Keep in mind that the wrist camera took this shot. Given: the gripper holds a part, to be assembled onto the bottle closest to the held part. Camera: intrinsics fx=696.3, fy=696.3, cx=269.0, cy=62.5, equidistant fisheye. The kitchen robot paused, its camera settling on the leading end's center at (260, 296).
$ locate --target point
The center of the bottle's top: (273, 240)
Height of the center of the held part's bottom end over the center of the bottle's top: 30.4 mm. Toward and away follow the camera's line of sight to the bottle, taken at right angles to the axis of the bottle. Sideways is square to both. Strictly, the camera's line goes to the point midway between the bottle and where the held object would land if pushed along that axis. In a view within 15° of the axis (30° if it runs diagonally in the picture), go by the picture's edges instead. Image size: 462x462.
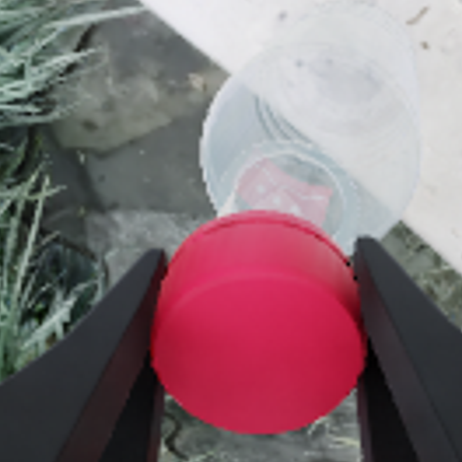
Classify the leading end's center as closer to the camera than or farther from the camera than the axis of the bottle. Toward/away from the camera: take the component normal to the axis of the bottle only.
Closer

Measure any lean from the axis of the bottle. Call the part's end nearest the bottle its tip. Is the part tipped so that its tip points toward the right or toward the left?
Its tip points toward the left.

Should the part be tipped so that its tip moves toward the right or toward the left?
Its tip should move toward the right.
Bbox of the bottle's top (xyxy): [215, 183, 333, 292]
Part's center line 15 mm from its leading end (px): (258, 349)
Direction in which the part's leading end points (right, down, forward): [0.00, -0.21, 0.98]
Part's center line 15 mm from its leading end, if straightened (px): (239, 346)
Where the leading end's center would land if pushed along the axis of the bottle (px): (290, 222)
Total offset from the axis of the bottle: 6 mm
